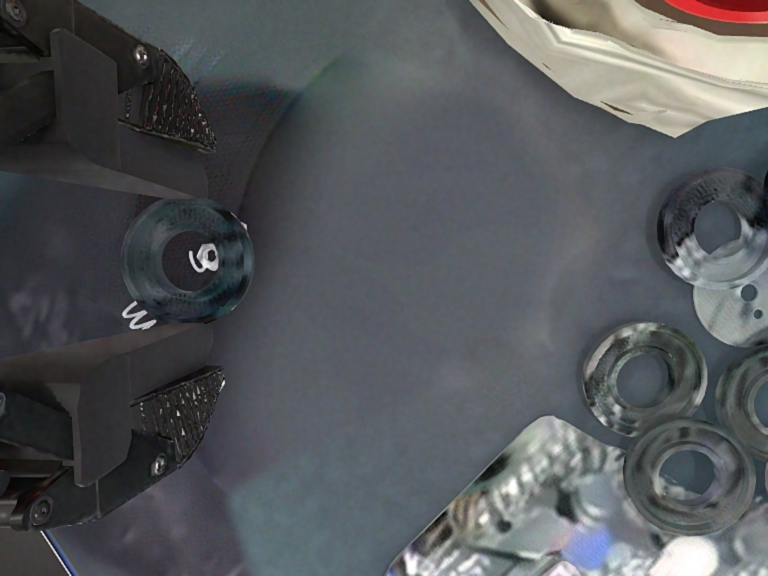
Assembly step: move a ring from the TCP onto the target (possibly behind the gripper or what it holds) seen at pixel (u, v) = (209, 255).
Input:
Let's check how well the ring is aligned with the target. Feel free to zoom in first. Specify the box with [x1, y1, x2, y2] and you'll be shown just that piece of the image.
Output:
[80, 190, 250, 360]
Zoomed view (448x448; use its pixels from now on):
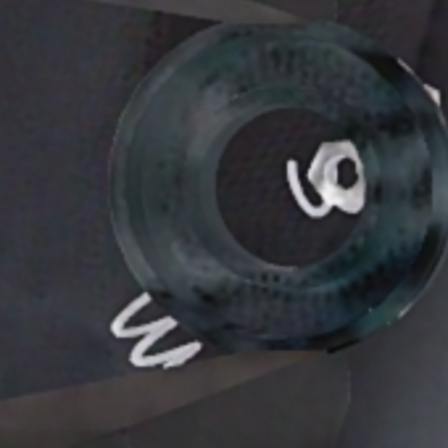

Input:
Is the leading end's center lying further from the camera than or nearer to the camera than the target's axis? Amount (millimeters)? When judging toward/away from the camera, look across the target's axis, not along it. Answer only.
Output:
5.4 mm further
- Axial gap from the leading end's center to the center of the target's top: 2.7 mm
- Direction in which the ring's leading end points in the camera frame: [0.00, -0.04, 1.00]

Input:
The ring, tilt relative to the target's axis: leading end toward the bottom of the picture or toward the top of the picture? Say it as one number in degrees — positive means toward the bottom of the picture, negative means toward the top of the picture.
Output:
0
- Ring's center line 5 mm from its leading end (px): (282,187)
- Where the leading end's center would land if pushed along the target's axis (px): (303,187)
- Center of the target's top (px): (340,171)
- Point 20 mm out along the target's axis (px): (286,168)
